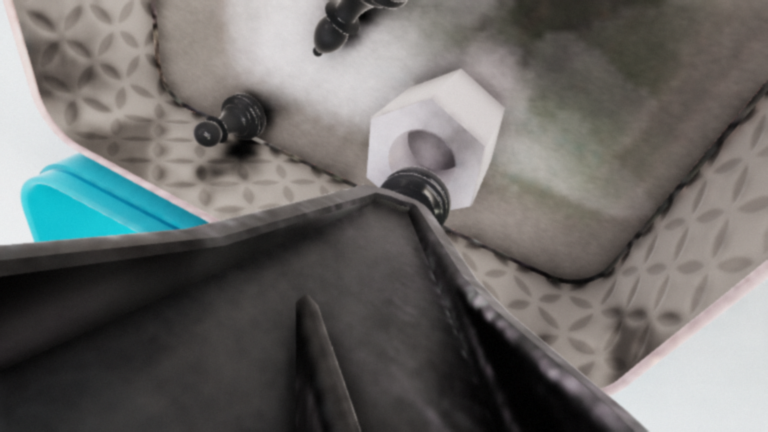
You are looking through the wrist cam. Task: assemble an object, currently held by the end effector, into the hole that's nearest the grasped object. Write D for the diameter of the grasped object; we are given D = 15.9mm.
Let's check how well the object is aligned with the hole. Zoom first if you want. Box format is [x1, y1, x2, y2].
[340, 80, 530, 270]
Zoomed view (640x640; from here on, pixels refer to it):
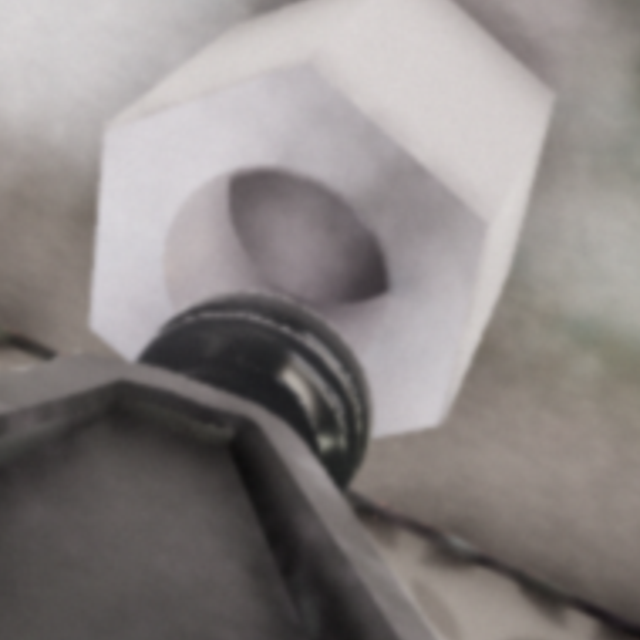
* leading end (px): (258, 398)
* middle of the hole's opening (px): (272, 280)
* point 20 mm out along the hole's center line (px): (172, 411)
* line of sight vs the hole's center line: 29°
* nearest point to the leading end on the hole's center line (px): (221, 347)
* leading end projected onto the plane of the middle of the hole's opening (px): (306, 327)

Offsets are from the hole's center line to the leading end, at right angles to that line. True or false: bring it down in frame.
False

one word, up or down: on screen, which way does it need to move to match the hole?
up
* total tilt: 0°
